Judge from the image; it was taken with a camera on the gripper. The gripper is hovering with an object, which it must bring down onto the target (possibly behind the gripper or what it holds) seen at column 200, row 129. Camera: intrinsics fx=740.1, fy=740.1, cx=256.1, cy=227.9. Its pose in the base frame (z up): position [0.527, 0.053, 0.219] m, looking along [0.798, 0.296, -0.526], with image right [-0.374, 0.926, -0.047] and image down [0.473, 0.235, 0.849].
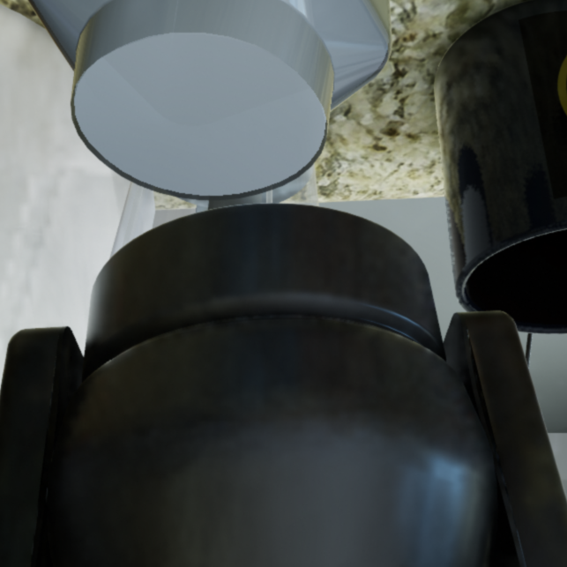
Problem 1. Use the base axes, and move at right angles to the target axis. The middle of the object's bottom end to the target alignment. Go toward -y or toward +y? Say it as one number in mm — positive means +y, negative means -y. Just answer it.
-10.6
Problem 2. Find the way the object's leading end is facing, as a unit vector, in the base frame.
[0.12, -0.05, -0.99]
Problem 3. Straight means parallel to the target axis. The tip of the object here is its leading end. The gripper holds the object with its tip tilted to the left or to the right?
The tip is tilted to the left.
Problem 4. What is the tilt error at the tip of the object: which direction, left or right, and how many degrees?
Left, 5.0°
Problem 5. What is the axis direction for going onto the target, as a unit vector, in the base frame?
[0.00, 0.00, -1.00]
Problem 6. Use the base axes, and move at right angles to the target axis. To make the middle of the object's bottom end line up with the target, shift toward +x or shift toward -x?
+x
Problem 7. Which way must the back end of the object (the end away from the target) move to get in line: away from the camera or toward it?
Away from the camera
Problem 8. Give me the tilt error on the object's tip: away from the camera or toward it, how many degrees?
Away from the camera, 5.5°
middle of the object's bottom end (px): (260, 304)
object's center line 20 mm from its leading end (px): (268, 441)
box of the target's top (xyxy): [70, 34, 327, 200]
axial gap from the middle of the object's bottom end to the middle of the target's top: 31.4 mm
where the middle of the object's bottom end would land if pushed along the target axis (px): (269, 131)
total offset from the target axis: 11.4 mm
